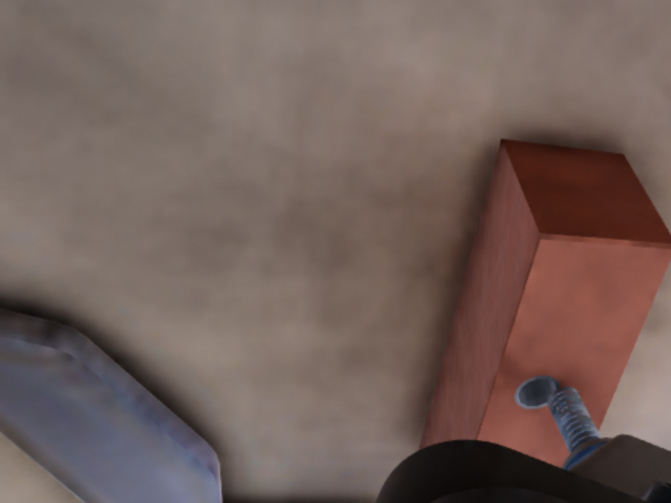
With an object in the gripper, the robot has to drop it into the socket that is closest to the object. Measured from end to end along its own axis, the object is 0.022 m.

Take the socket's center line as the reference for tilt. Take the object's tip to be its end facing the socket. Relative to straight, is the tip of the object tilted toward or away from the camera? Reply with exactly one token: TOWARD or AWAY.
AWAY
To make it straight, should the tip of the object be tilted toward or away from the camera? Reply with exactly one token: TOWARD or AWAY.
TOWARD
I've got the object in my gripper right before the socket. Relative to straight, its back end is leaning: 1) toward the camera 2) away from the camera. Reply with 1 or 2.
1
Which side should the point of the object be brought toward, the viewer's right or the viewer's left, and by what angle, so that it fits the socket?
The viewer's right, 4°
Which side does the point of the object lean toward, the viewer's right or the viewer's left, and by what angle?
The viewer's left, 4°
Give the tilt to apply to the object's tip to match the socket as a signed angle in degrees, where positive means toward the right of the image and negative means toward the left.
+4°
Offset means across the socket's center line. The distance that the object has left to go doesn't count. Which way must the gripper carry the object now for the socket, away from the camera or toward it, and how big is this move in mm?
Toward the camera, 2 mm.
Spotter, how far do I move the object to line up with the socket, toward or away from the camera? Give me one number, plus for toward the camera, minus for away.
+2 mm
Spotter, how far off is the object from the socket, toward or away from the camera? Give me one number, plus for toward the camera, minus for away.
-2 mm
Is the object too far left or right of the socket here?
right
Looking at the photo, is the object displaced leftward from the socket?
No
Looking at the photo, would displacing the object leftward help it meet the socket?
Yes
